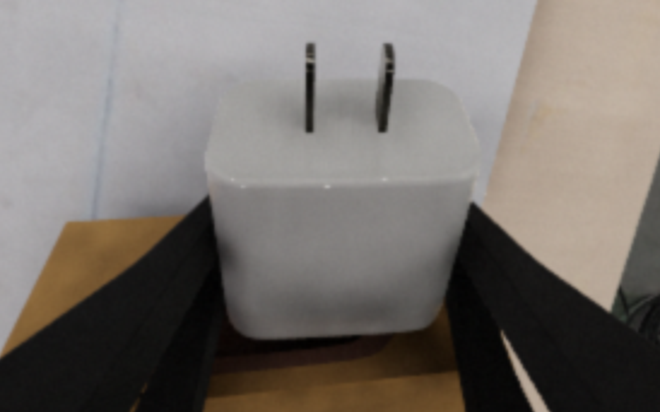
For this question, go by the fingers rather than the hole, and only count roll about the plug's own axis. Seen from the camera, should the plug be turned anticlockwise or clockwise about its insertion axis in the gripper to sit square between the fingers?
Clockwise
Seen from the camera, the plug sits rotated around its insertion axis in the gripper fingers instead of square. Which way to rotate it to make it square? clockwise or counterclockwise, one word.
clockwise
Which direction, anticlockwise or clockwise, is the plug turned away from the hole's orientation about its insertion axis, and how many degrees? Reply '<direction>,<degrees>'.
clockwise,2.4
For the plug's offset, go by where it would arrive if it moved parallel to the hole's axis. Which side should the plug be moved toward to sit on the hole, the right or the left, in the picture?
left
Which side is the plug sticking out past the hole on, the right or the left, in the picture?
right
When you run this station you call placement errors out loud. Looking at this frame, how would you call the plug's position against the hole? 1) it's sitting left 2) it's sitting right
2
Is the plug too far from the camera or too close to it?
Too close to the camera, by 2 mm.
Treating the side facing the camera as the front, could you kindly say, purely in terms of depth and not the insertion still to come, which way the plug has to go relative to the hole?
Toward the back
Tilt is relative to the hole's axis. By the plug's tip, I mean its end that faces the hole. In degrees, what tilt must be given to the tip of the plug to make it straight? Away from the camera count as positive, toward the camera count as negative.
-2.5°
